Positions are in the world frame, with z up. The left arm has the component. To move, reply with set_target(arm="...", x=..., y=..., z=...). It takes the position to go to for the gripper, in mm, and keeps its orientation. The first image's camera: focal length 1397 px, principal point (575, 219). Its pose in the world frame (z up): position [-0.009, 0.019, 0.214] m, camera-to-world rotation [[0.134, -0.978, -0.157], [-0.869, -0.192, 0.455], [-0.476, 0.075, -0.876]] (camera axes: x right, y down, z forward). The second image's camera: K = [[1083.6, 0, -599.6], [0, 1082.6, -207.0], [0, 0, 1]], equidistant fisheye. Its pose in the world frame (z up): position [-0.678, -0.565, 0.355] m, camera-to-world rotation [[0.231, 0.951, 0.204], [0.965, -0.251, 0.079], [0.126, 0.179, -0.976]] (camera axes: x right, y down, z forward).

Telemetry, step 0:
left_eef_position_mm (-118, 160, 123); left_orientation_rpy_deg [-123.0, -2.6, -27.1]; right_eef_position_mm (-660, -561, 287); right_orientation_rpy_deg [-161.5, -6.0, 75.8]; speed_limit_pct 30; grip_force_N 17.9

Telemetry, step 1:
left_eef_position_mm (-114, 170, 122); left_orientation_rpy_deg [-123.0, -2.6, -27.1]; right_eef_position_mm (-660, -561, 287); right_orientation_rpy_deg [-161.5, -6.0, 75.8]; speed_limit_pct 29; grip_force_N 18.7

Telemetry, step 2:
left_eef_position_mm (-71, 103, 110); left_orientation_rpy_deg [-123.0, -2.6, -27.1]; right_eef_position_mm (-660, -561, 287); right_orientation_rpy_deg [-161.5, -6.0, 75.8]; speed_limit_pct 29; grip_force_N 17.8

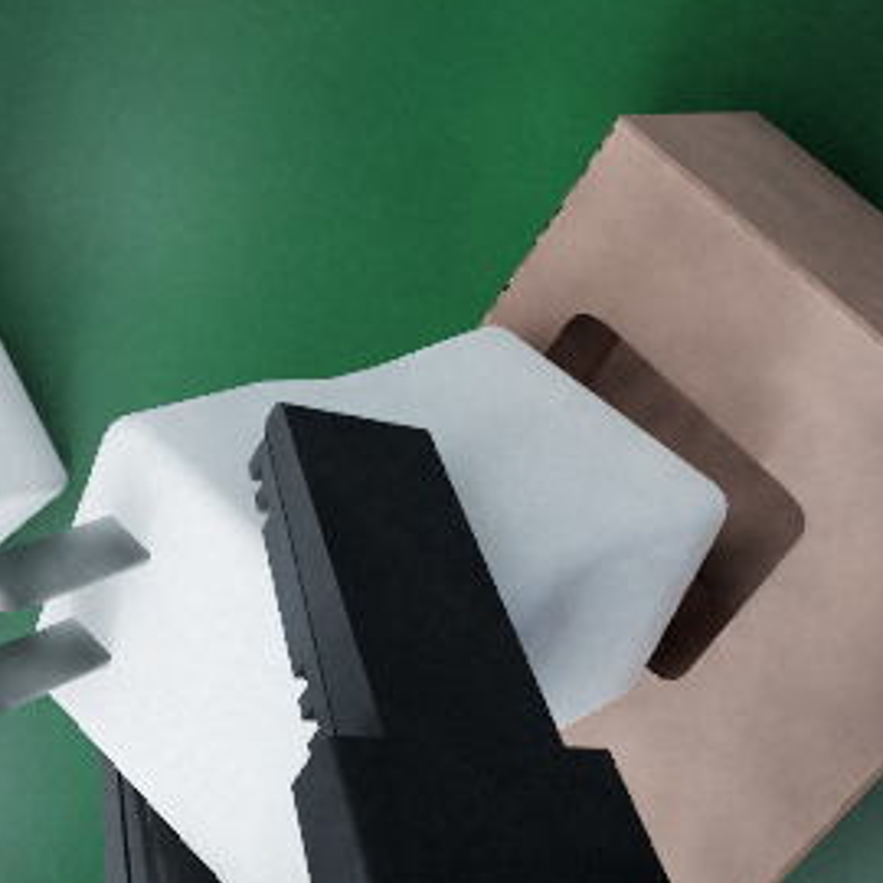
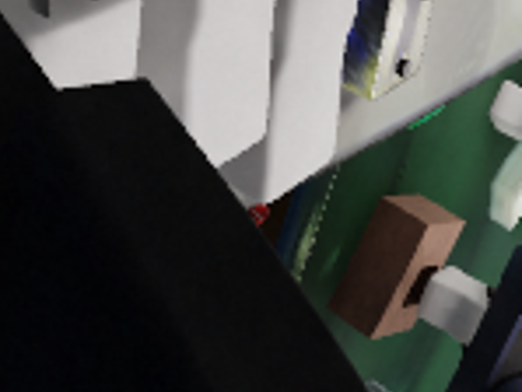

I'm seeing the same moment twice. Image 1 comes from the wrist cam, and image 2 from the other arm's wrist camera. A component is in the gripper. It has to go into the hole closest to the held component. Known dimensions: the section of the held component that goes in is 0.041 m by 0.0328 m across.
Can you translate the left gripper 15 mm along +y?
set_target(arm="left", x=-71, y=118, z=110)
